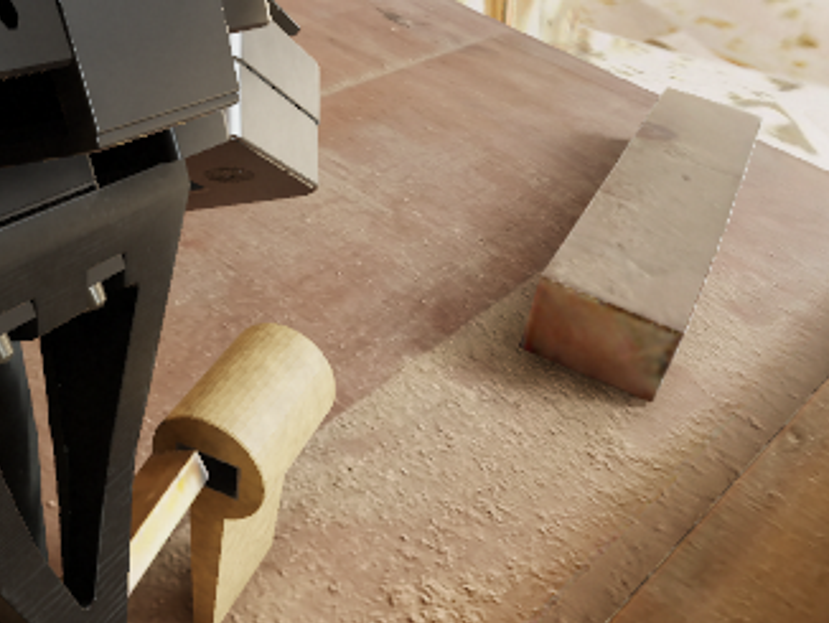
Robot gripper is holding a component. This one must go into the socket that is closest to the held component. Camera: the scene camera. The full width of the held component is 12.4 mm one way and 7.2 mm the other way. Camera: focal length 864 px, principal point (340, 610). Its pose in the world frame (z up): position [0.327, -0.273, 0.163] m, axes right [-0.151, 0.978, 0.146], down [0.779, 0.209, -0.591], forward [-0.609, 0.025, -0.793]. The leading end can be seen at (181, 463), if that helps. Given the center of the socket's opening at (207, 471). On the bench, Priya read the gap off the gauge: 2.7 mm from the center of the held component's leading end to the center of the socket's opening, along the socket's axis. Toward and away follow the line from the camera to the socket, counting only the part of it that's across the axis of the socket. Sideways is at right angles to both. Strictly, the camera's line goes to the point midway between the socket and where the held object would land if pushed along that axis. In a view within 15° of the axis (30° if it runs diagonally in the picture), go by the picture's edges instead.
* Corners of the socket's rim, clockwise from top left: (178, 443), (237, 468), (235, 498), (178, 474)
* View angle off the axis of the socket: 51°
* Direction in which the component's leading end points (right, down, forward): [0.31, -0.72, 0.62]
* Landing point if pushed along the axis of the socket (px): (187, 455)
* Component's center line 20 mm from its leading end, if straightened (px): (132, 521)
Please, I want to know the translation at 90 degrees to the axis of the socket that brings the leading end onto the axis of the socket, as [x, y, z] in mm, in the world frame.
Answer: [1.2, 4.8, -2.3]
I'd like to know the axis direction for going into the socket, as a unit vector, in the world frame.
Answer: [-0.97, 0.25, 0.00]
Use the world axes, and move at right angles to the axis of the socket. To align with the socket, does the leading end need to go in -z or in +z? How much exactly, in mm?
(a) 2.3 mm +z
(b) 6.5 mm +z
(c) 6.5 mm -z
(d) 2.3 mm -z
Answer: d
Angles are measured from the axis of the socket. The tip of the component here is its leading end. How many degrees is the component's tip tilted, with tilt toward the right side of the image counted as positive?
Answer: -3°
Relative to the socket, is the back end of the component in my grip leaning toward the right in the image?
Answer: Yes
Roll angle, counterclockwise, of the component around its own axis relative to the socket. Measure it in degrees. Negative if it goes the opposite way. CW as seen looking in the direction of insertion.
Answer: 29
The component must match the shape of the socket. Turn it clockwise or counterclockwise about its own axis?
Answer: Clockwise
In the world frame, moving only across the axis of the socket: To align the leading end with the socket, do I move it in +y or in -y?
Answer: +y
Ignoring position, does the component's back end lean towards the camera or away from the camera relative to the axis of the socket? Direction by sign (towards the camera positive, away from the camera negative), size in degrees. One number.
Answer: 3
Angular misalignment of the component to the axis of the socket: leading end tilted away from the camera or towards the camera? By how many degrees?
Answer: Away, 3°
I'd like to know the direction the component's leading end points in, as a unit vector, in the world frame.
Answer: [-0.99, 0.17, -0.02]
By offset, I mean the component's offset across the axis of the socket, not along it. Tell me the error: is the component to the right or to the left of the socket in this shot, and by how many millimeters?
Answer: To the left, 5.4 millimeters
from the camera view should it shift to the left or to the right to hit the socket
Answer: to the right
